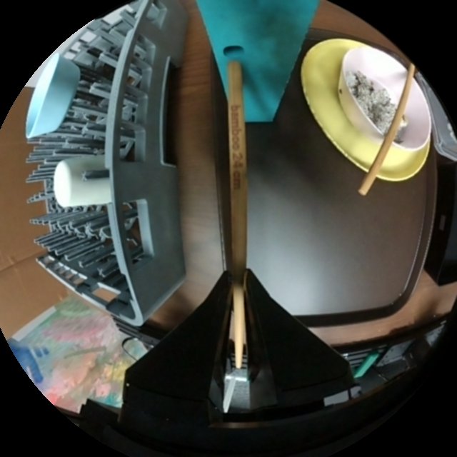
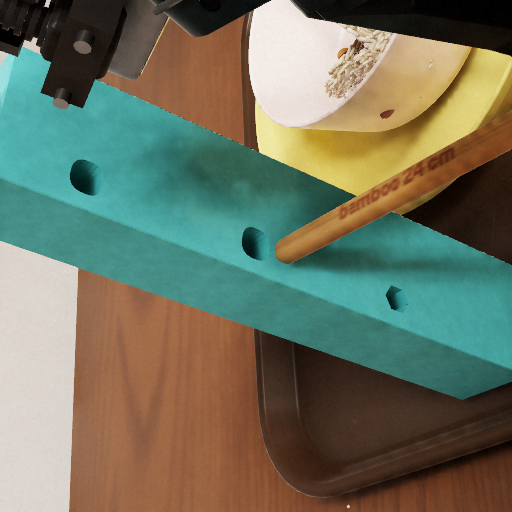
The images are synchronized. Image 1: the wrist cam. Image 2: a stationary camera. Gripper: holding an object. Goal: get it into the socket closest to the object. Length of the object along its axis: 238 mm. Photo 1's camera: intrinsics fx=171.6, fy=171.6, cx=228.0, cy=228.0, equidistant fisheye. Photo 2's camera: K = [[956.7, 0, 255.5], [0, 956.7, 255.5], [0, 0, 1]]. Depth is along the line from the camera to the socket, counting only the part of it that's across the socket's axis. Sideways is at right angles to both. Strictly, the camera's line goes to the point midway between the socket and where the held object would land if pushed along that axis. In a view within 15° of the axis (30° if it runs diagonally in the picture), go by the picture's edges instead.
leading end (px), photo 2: (282,253)

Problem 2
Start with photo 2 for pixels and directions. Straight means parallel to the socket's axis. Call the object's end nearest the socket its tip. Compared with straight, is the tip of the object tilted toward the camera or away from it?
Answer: The tip is tilted 2° toward the camera.

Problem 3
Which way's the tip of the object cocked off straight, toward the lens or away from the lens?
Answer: Toward

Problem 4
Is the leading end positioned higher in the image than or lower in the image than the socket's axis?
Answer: lower
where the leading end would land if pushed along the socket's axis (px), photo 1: (233,61)
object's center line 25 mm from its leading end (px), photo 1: (235,100)
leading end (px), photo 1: (233,62)

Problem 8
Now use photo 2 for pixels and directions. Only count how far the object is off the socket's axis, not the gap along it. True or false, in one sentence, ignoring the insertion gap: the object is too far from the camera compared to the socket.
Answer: True, it is too far from the camera.
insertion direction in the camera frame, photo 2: [-0.56, 0.37, 0.74]

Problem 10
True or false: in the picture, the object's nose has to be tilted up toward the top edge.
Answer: False
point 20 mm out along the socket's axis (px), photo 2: (296,216)
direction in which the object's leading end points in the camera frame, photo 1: [-0.03, -0.95, -0.31]
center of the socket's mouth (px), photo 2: (255,243)
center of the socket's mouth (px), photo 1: (233,51)
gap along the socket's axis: 1.4 mm
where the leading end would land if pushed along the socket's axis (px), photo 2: (279,255)
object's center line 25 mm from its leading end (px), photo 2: (338,222)

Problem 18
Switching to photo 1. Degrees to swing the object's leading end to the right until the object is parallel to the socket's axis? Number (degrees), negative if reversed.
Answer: -1
